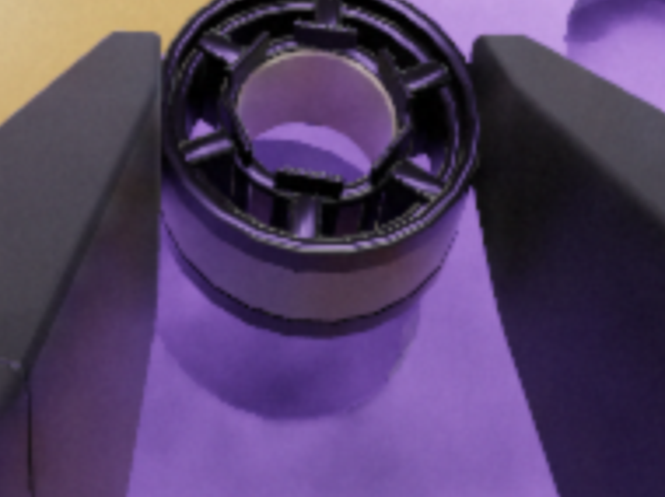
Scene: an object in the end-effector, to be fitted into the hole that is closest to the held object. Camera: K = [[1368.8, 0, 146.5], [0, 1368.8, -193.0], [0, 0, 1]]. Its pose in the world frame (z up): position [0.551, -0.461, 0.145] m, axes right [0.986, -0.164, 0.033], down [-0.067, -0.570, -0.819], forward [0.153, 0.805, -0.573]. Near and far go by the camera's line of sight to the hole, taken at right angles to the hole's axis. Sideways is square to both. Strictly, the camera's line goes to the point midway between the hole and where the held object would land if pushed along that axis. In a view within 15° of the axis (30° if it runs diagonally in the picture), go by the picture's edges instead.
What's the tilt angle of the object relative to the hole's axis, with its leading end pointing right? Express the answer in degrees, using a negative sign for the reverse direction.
8.0

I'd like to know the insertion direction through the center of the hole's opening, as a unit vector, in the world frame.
[0.00, 0.30, -0.95]

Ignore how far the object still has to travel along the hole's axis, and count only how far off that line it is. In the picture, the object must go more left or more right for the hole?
More right

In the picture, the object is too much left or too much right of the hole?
Too much left

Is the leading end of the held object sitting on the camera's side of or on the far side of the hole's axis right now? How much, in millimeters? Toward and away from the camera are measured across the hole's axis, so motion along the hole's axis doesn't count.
0 mm

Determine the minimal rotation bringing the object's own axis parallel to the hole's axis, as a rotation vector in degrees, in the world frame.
[8, 4, 1]

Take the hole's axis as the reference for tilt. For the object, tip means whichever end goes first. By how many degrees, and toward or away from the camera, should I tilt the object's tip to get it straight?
4.3 degrees, away from the camera.

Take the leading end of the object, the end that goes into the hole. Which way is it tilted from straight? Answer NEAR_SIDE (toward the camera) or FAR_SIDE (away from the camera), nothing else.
NEAR_SIDE
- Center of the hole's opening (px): [282, 270]
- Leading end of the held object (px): [305, 191]
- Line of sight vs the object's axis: 29.9°
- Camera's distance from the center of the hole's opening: 13.9 cm
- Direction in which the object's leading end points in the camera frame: [0.01, 0.71, 0.71]
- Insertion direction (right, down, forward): [-0.08, 0.61, 0.79]
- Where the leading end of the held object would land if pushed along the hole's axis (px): [272, 264]
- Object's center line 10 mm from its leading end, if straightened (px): [326, 142]
